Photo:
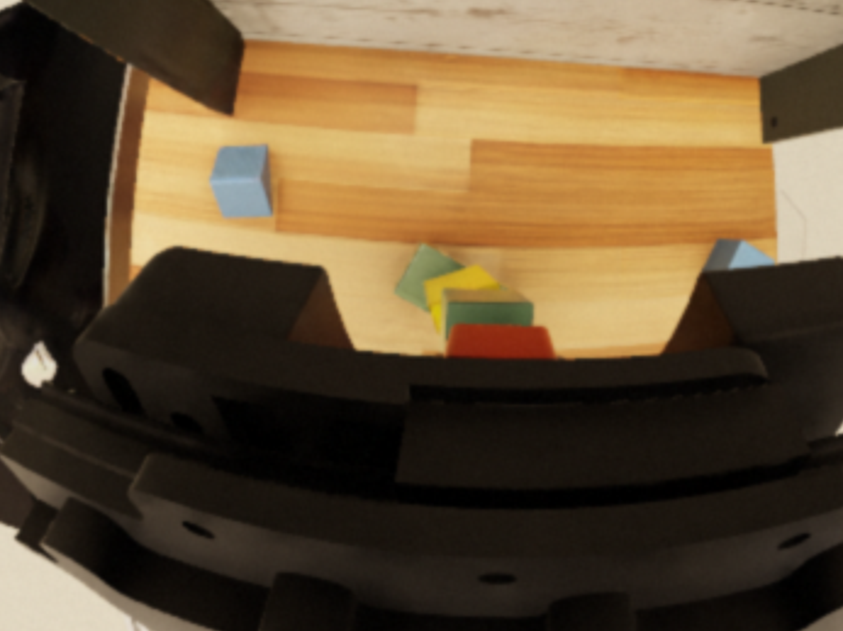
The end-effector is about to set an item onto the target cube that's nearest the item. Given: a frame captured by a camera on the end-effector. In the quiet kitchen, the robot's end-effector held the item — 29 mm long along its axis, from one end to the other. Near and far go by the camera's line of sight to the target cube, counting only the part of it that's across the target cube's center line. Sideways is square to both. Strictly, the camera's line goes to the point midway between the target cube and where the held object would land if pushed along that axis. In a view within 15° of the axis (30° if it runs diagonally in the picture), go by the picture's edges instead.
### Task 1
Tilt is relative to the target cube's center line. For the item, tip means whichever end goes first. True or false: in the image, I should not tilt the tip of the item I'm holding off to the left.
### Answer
False
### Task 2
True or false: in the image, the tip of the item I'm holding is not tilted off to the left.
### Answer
True
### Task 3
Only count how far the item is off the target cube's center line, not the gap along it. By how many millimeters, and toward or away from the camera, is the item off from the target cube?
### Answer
3 mm away from the camera.
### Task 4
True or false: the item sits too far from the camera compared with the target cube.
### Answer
True
